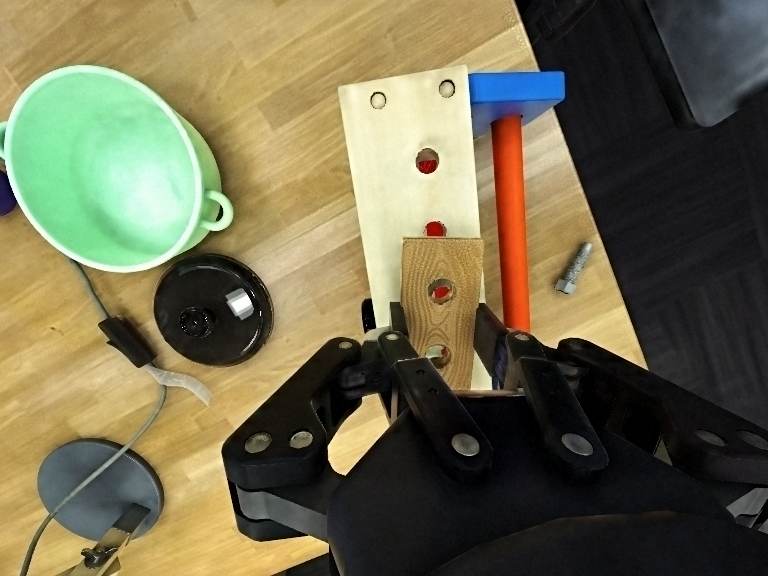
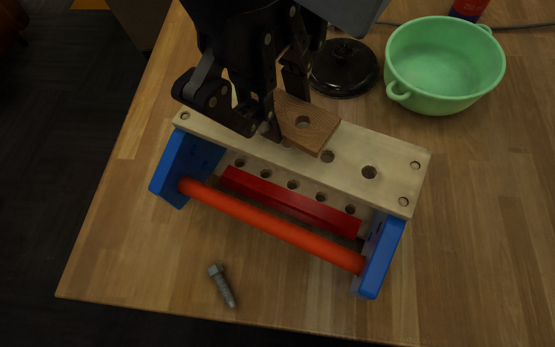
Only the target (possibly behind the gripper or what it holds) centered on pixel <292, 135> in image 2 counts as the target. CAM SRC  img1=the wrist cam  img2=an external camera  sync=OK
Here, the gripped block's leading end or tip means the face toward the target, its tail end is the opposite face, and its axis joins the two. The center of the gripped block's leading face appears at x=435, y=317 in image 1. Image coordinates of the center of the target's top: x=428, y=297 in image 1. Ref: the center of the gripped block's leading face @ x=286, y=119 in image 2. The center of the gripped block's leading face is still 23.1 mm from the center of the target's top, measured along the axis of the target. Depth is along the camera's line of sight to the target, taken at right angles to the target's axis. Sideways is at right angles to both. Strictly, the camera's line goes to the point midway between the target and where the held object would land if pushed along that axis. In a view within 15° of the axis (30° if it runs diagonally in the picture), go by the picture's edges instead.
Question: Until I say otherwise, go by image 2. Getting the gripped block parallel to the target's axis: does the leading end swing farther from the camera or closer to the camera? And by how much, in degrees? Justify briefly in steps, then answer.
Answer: If it were straight, the gripped block would be seen about 35° from end-on
It's seen about 35° from end-on
Its tail end leans 35 - 35 = 0°
Final answer: 0°

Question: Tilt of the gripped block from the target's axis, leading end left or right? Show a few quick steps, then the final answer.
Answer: Leading end at x=286, y=119
10 mm back along its center line: x=285, y=113
If it were straight, that would be at x=286, y=113
The difference has a component of 0.5 px left
At about 1.14 px/mm, that's 0.5 / 1.14 = 0.4 mm
Its tail end leans asin(0.4 / 10) = 2° that way, so its leading end points right
Final answer: right

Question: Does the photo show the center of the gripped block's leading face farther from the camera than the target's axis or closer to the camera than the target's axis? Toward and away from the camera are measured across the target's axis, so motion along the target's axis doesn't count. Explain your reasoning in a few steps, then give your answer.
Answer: Image 2: leading end at x=286, y=119, target at x=292, y=135
Image 1: leading end at x=435, y=317, target at x=428, y=297
Let g be the gap along the axis, d the offset away from image 2's camera, and s the offset to the right in image 2
s ≈ -4.9 mm
In image 2 it looks 14.2 mm out along the axis: 0.53 g + 0.85 d + 0.01 s = 14.2
In image 1 it looks -1.5 mm across the axis (right is positive): -0.99 d - 0.16 s = -1.5
Solving: g = 23.2 mm, d = 2.3 mm
Final answer: farther

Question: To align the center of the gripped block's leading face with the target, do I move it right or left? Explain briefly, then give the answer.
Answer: Leading end at x=286, y=119, target at x=292, y=135
Gap along the axis ≈ 23.1 mm
Pushed straight on, it lands at x=287, y=133
Its miss has a component of 5.0 px left
Scale that way ≈ 1.02 px/mm
Offset = 5.0 / 1.02 = 4.9 mm
Final answer: right

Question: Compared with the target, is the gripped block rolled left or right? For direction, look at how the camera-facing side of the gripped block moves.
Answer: left

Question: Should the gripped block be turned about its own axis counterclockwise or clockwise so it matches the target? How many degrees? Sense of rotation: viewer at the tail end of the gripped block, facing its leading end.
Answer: counterclockwise, 9°
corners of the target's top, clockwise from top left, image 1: x=336, y=85, x=468, y=62, x=498, y=460, x=399, y=471
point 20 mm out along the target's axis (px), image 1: x=432, y=307
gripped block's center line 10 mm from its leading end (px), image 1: x=438, y=324
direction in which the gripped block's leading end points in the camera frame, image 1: [-0.02, -0.25, 0.97]
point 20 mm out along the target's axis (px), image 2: x=292, y=123
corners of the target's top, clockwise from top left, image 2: x=205, y=73, x=433, y=150, x=412, y=219, x=169, y=121
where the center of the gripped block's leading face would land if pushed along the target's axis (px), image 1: x=429, y=306
